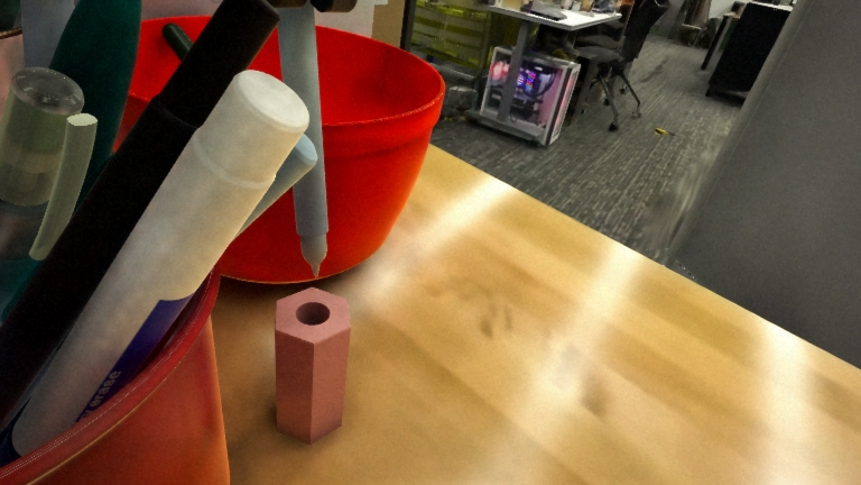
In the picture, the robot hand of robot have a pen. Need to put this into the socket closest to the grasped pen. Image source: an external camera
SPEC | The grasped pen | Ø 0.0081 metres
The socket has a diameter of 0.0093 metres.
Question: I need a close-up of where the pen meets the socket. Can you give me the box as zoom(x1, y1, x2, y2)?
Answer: zoom(200, 170, 420, 390)
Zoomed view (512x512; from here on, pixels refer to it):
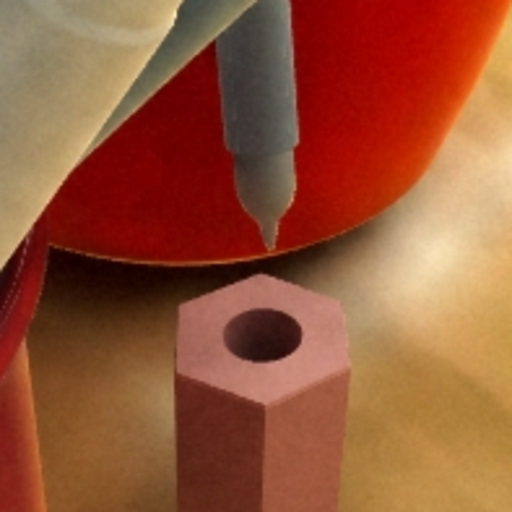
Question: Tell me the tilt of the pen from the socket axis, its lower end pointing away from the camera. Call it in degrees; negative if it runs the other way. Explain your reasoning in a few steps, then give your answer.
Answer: If it were straight, the pen would be seen about 51° from end-on
It's seen about 61° from end-on
Its top leans 61 - 51 = 10° away from the camera, so its lower end points towards the camera
=> -10
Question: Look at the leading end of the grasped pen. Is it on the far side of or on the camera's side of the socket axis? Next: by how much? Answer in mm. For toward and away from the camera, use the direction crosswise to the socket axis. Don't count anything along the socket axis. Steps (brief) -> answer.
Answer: Lower end at (270, 249), socket at (263, 334)
Gap along the axis ≈ 9.1 mm
Pushed straight in, it lands at (268, 307)
Its miss has a component of 27.1 px away from the camera
Scale that way ≈ 5.66 px/mm
Offset = 27.1 / 5.66 = 4.8 mm
=> Far side, 4.8 mm
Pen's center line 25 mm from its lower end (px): (254, 49)
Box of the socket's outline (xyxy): [222, 308, 302, 362]
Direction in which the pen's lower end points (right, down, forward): [-0.03, 0.90, 0.43]
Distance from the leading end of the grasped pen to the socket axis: 4.8 mm
